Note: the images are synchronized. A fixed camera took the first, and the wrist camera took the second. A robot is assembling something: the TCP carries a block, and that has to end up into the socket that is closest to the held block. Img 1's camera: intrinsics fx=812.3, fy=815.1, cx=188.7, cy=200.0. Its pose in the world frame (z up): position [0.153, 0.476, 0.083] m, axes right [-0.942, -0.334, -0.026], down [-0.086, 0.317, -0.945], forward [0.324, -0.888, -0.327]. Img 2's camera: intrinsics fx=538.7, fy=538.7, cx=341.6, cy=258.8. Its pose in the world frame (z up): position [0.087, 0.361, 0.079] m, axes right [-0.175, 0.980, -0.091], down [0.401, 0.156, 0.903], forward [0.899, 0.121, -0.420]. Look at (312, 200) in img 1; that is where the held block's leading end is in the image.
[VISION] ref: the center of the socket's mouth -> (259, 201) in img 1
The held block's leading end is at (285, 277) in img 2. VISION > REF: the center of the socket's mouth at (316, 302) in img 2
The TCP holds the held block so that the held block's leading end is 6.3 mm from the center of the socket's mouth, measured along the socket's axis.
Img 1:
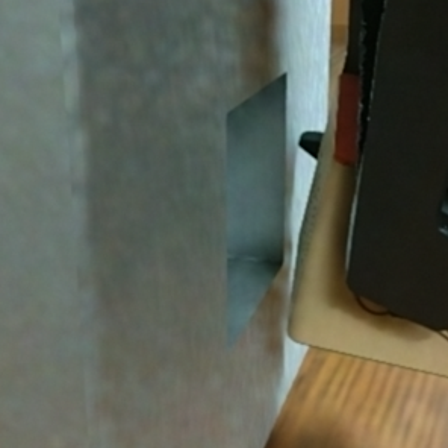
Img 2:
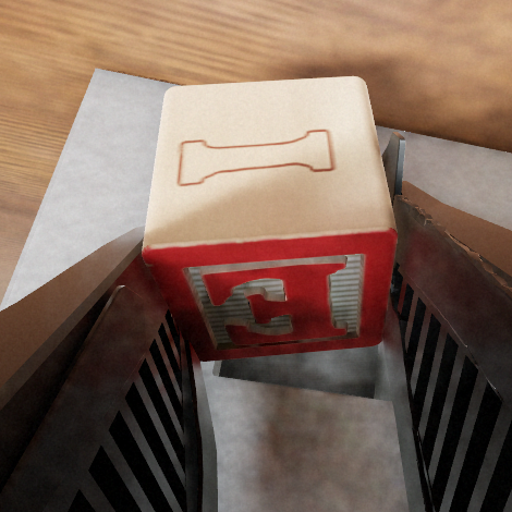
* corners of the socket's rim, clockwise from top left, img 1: (226, 113), (287, 70), (283, 263), (227, 354)
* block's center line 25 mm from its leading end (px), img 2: (271, 175)
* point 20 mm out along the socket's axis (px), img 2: (333, 259)
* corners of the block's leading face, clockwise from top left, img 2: (203, 219), (359, 207), (382, 347), (194, 364)
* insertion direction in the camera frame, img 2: [-0.17, 0.40, 0.90]
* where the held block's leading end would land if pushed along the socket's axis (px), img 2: (282, 290)
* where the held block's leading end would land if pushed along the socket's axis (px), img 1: (270, 196)
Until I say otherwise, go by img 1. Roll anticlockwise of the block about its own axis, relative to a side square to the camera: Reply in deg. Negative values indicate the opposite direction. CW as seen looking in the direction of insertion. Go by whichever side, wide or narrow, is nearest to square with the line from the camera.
30
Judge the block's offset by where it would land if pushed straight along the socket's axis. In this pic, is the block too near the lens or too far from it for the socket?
Too far
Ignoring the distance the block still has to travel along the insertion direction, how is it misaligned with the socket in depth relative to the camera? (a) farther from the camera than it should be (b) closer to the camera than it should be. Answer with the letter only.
a
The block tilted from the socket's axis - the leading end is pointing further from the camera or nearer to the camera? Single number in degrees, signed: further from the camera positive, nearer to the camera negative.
-14
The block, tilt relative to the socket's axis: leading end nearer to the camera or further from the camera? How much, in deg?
nearer, 14 degrees
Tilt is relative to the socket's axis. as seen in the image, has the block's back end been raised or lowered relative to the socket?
it's been lowered.
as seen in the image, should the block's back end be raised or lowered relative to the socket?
it should be raised.
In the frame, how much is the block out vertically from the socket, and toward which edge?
1 mm, toward the top edge
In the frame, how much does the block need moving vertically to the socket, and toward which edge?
1 mm, toward the bottom edge
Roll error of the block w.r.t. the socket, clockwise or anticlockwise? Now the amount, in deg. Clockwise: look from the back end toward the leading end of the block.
anticlockwise, 11 degrees
